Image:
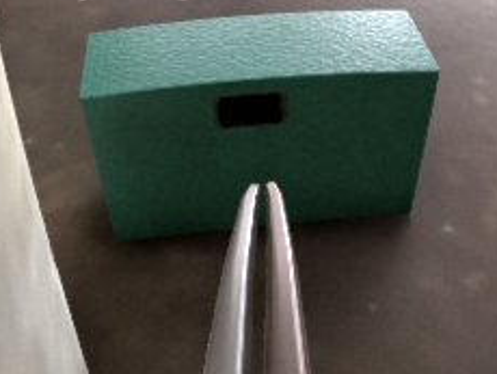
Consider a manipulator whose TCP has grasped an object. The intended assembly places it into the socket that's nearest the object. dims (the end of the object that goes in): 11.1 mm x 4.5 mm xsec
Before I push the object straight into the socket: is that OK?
Not yet. Swing the object's rear end 6 degrees to the right and 10 degrees away from the viewer, pivoting on its leading end. Twist it 8 degrees clockwise, as seen from its rear end. Shift the object 2.8 mm away from the viewer. Then push it straight in.
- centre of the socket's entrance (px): x=251, y=110
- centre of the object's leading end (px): x=262, y=188
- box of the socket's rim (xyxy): [216, 92, 284, 128]
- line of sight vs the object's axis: 34 degrees
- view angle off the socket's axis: 37 degrees
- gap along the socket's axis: 29.5 mm
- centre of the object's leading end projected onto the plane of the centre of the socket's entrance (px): x=247, y=101
